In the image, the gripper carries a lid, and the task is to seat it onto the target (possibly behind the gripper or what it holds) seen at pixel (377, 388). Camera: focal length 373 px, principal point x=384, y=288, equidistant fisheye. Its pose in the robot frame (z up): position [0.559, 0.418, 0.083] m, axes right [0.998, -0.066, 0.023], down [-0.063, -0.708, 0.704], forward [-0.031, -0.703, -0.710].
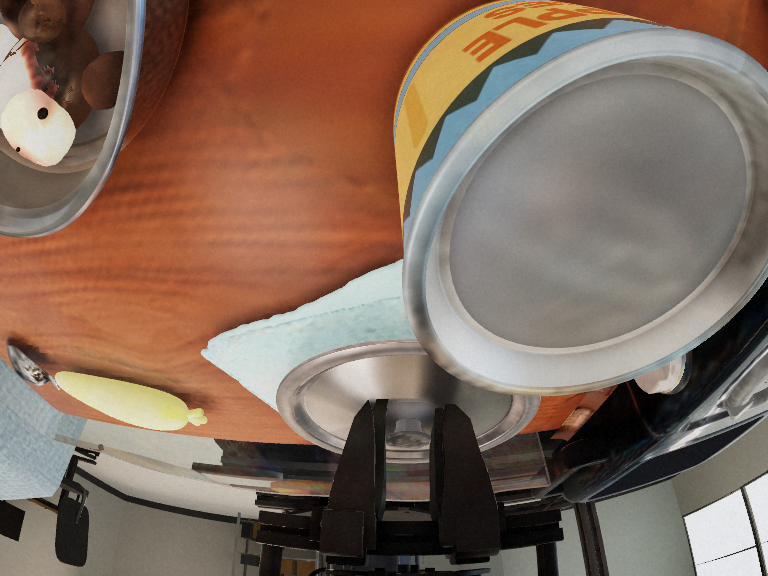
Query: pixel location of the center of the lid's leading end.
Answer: x=408, y=412
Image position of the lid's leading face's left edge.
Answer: x=300, y=409
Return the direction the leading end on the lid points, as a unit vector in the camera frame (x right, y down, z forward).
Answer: [0.03, -0.70, 0.72]
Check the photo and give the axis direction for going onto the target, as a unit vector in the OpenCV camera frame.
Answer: [-0.02, -0.70, 0.71]
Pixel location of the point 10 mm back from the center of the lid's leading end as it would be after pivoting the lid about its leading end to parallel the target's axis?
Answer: x=409, y=436
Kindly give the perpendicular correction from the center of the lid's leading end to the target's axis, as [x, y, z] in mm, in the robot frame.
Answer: [-11.7, -1.5, 0.0]
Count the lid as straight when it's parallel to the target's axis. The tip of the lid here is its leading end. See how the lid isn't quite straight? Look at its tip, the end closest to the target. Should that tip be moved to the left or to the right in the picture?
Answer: Left
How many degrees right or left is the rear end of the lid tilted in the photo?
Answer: 3° left.
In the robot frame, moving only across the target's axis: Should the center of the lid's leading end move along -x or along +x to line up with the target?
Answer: -x
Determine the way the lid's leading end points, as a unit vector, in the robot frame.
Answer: [0.06, -0.01, -1.00]
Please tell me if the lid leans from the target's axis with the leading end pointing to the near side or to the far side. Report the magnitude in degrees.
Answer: Far side, 1 degree
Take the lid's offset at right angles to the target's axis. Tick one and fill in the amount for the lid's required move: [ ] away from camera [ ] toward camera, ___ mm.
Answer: Away from camera, 1.9 mm
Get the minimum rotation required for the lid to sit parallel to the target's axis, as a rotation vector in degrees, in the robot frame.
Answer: [1, 3, 0]
